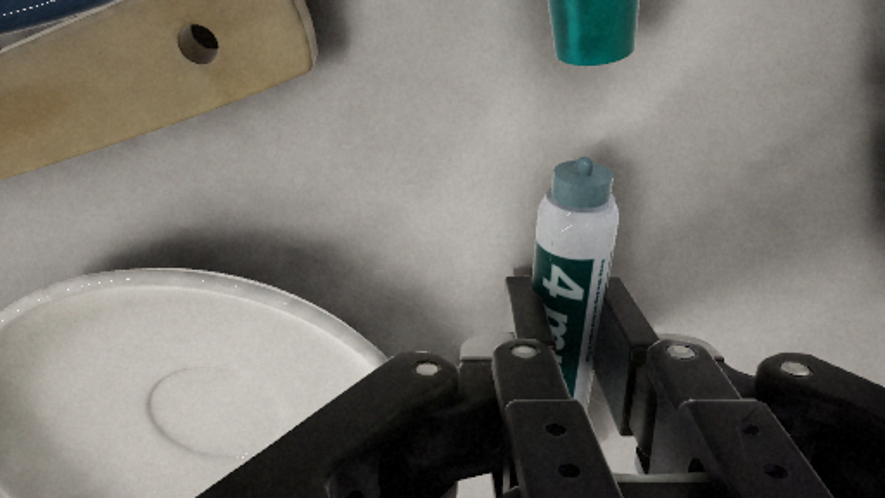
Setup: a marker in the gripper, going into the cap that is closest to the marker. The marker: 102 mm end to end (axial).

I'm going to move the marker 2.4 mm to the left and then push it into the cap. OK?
Not yet. That move goes the wrong way. Tilt the marker's rear end 8° to the right and 5° away from the viewer, pivoting on its leading end. Move the marker 2.4 mm to the right. Then guide it straight in.
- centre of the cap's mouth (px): (594, 51)
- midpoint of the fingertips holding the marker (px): (559, 312)
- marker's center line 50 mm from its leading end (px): (561, 342)
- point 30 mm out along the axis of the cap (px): (597, 187)
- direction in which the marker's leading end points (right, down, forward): [0.01, -0.85, -0.53]
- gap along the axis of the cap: 22.6 mm
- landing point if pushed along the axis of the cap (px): (581, 51)
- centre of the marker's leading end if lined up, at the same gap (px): (597, 156)
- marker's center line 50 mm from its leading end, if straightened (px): (591, 333)
